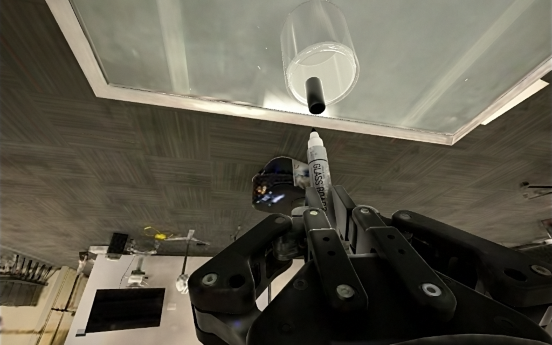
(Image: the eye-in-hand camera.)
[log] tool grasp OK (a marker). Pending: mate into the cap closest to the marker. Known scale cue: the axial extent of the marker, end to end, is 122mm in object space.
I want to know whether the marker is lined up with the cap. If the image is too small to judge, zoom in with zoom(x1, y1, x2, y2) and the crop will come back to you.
zoom(250, 60, 350, 160)
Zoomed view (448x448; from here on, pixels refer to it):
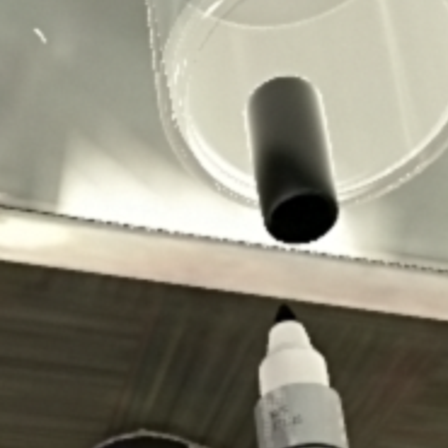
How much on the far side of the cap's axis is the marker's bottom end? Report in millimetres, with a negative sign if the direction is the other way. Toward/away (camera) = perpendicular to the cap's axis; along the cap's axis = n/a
-7.0
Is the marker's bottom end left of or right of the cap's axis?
Left
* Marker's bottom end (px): (283, 305)
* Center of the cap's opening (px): (301, 218)
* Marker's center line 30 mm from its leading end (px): (301, 433)
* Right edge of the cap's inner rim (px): (333, 212)
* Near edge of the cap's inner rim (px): (297, 195)
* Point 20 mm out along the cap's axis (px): (313, 286)
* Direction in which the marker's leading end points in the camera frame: [-0.03, -0.87, 0.49]
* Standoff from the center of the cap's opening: 30.1 mm
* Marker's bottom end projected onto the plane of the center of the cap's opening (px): (267, 200)
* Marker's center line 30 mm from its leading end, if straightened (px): (301, 428)
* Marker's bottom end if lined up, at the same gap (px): (319, 323)
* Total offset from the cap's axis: 9.5 mm
